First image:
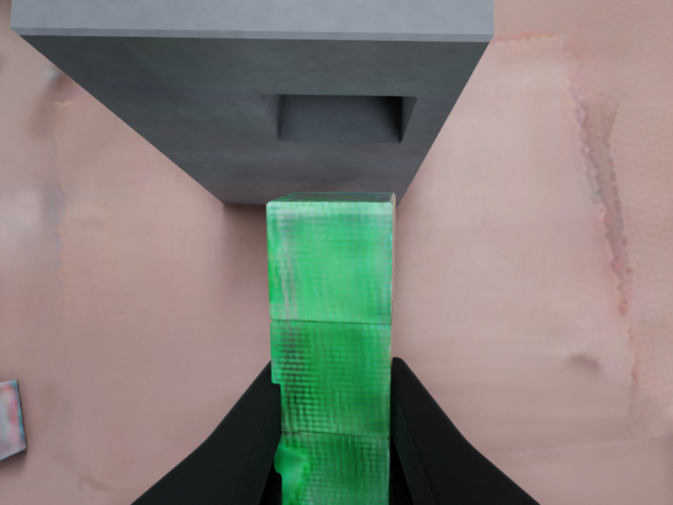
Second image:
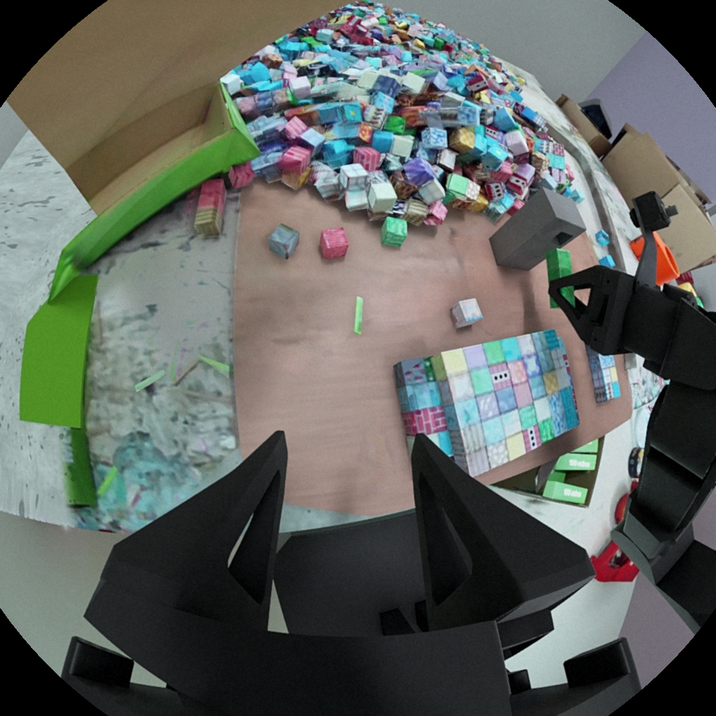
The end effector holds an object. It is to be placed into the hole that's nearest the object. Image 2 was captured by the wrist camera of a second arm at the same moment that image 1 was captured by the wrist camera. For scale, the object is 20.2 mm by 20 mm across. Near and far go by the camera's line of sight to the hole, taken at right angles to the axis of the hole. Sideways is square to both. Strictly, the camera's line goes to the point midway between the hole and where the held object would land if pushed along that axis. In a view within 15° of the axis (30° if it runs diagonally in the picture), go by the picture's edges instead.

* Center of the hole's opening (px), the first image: [338, 121]
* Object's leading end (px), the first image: [336, 196]
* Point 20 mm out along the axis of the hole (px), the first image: [335, 247]
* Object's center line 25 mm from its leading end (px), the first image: [337, 332]
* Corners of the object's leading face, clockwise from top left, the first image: [265, 201], [292, 191], [395, 192], [392, 202]
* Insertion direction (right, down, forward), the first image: [0.02, -1.00, 0.09]
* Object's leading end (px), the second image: [557, 251]
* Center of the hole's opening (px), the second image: [560, 238]
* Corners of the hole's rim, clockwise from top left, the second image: [547, 241], [561, 231], [573, 236], [560, 245]
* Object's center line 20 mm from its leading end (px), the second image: [559, 270]
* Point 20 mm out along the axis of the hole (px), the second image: [567, 255]
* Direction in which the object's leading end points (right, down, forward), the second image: [-0.04, -1.00, -0.07]
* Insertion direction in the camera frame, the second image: [-0.08, -0.97, 0.21]
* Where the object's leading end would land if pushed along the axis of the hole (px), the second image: [554, 243]
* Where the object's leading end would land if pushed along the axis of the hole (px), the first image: [337, 141]
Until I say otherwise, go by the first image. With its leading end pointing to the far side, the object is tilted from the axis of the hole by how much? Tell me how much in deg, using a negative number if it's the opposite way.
-16
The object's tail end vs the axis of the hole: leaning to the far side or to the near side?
Far side
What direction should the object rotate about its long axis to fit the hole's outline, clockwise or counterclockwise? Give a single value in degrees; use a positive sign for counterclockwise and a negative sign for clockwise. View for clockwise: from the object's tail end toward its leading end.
-7
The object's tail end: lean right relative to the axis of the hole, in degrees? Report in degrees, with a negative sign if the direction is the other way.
2
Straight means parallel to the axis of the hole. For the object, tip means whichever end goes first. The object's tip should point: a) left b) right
b
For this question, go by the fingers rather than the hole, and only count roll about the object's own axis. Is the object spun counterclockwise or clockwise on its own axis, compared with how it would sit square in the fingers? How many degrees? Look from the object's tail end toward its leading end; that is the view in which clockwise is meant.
Counterclockwise, 7 degrees
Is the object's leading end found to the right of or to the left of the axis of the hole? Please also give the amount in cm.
Left, 0.01 cm
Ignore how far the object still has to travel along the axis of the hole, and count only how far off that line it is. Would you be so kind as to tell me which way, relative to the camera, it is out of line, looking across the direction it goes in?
Away from the camera
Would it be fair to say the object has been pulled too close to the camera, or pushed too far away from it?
pushed
